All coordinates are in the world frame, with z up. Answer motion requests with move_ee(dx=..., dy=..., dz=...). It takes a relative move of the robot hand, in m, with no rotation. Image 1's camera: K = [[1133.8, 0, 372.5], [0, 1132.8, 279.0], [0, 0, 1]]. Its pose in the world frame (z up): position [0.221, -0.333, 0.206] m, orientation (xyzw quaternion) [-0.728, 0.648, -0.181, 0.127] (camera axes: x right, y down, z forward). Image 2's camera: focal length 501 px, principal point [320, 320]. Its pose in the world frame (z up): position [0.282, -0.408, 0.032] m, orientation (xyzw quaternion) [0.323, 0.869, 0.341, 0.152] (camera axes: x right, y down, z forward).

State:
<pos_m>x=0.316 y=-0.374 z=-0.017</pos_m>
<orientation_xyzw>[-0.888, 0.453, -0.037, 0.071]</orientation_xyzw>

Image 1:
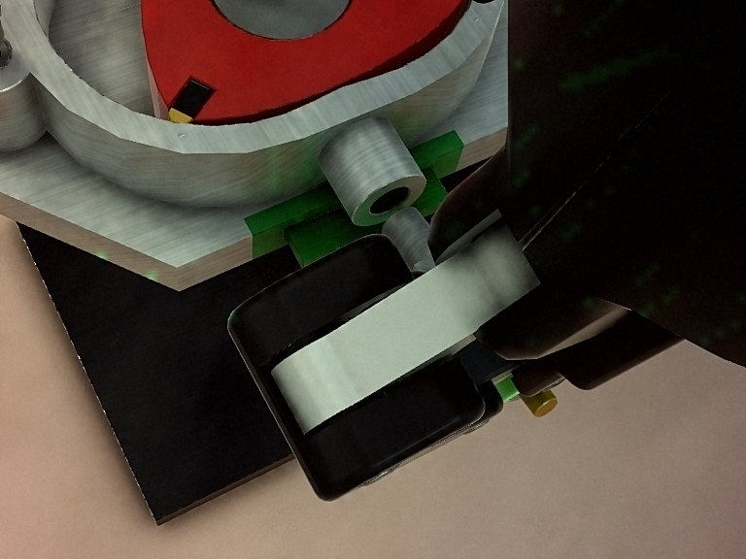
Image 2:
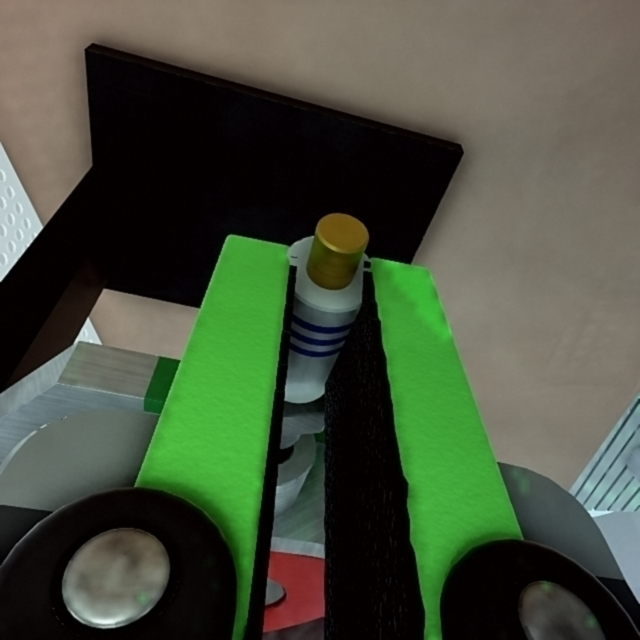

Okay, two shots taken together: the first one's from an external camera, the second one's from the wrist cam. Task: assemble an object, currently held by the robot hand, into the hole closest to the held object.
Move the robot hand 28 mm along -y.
move_ee(dx=0.000, dy=-0.028, dz=0.000)
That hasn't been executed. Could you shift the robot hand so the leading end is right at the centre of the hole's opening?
move_ee(dx=0.005, dy=0.003, dz=0.000)
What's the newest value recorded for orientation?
[-0.888, 0.453, -0.037, 0.071]
